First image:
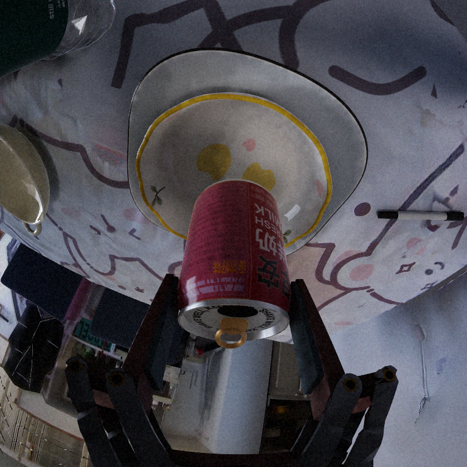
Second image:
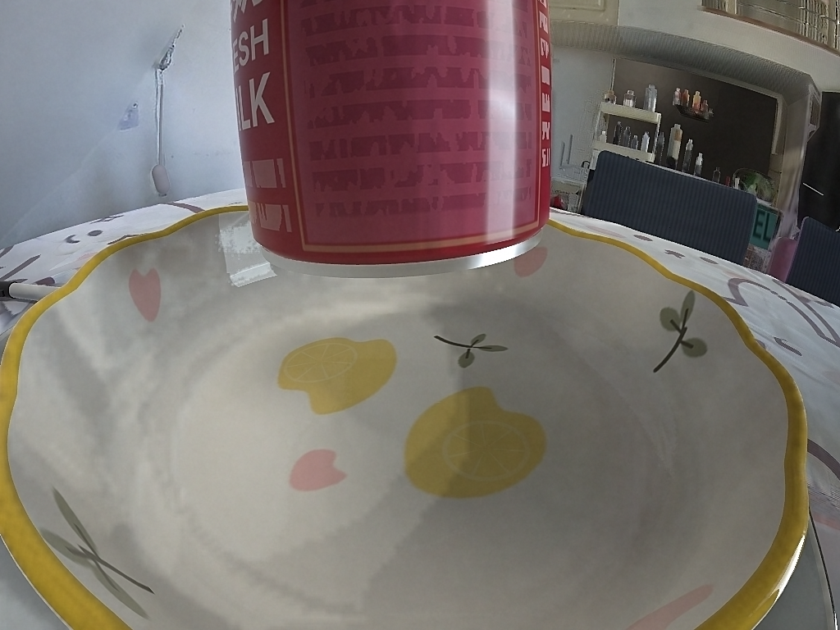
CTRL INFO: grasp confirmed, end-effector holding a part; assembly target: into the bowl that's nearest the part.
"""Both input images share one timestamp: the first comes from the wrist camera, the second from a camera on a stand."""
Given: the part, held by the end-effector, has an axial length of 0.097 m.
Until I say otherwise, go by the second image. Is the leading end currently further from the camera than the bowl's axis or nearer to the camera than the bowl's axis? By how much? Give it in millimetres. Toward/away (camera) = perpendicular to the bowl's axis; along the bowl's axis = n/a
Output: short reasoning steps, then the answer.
The second image: leading end at (401, 227), bowl at (411, 270)
The first image: leading end at (235, 212), bowl at (229, 193)
Let g be the gap along the axis, d the offset away from the second image's camera, and s the offset to the right in the second image
s ≈ -2.8 mm
In the second image it looks 9.5 mm out along the axis: 0.94 g + 0.35 d + 0.01 s = 9.5
In the first image it looks 12.4 mm out along the axis: 0.64 g + 0.7 d + 0.31 s = 12.4
Solving: g = 4.7 mm, d = 14.7 mm
=> 14.7 mm further

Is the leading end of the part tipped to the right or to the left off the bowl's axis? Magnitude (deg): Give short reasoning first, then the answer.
Leading end at (401, 227)
30 mm back along its center line: (393, 92)
If it were straight, that would be at (412, 92)
The difference has a component of 18.7 px to the left
At about 4.8 px/mm, that's 18.7 / 4.8 = 3.9 mm
Its back end leans asin(3.9 / 30) = 7° that way, so its leading end points to the right
=> 7° right
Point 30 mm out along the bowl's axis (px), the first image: (221, 222)
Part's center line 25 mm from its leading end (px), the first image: (235, 236)
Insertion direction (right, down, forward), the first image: [0.15, -0.74, 0.65]
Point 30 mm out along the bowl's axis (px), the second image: (425, 112)
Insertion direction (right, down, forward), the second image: [-0.09, 0.89, 0.45]
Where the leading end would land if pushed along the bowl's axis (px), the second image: (399, 247)
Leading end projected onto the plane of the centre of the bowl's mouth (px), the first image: (236, 208)

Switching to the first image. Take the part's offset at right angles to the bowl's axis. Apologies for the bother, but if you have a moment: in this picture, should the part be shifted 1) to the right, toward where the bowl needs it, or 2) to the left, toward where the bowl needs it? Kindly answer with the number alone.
2

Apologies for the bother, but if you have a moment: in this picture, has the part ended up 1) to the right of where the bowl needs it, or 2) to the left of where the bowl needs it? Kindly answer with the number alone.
1
